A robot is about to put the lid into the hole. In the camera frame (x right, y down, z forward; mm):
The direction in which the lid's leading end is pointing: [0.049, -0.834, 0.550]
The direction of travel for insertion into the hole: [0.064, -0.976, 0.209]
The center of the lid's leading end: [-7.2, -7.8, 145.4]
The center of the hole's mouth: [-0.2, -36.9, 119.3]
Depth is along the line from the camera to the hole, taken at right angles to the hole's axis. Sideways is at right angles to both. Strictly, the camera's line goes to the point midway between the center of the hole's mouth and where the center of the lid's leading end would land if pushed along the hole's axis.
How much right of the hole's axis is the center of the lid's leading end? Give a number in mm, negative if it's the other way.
-4
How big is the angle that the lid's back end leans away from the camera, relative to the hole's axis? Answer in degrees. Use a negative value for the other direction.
-21.3
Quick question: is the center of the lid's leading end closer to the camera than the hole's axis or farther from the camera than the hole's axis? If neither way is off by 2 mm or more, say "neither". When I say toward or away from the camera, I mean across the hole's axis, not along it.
farther
